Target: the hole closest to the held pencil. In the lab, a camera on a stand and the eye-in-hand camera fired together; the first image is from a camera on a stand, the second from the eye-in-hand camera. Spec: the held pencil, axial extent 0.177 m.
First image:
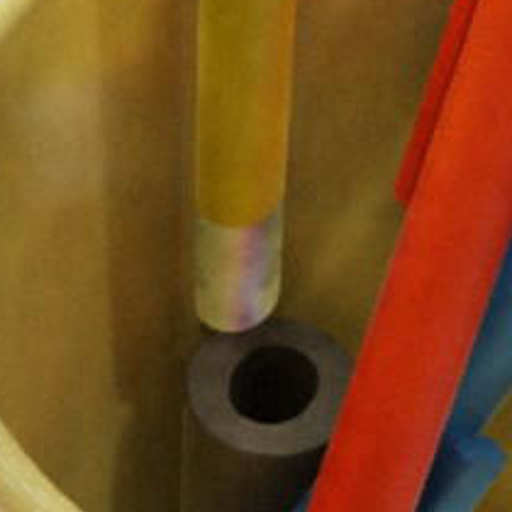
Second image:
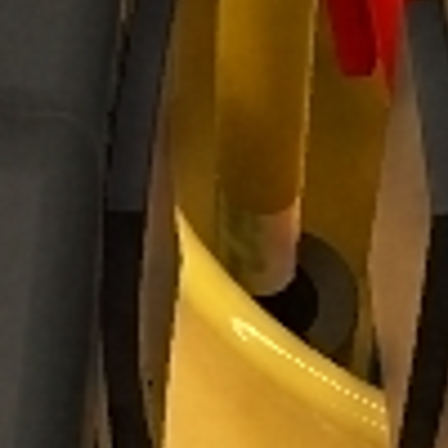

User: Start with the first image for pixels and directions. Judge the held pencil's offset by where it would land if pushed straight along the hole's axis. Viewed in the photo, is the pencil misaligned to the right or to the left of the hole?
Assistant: Left
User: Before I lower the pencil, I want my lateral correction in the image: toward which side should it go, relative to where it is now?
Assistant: The right.
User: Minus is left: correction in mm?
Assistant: 4 mm
